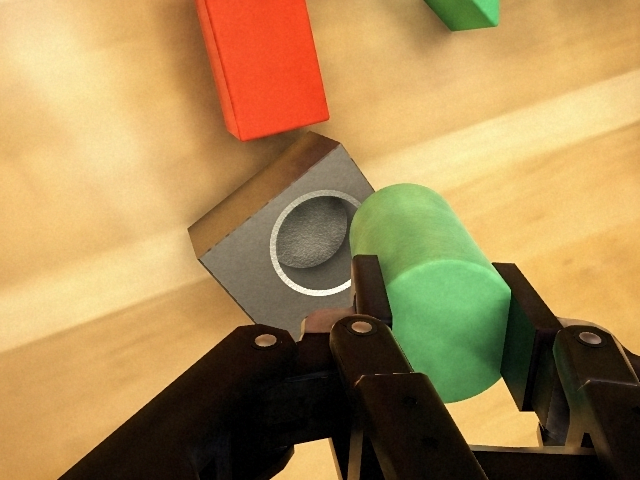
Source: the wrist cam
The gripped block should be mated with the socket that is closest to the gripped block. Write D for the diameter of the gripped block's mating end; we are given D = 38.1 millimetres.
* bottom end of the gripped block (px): (403, 235)
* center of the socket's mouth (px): (323, 244)
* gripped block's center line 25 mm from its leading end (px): (413, 261)
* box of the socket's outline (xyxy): [275, 196, 370, 290]
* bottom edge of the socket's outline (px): (323, 290)
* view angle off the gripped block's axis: 20.5°
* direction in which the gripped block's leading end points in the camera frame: [0.00, -0.33, 0.94]
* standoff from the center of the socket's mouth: 33.0 mm
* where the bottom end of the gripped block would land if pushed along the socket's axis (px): (370, 213)
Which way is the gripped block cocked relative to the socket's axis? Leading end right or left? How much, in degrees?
15.8° right
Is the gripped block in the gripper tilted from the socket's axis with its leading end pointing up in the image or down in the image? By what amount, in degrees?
3.6° up
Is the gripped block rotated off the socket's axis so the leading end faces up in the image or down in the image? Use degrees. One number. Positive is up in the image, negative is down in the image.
3.6
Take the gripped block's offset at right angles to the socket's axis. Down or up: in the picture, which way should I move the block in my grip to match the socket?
down
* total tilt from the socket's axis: 16.2°
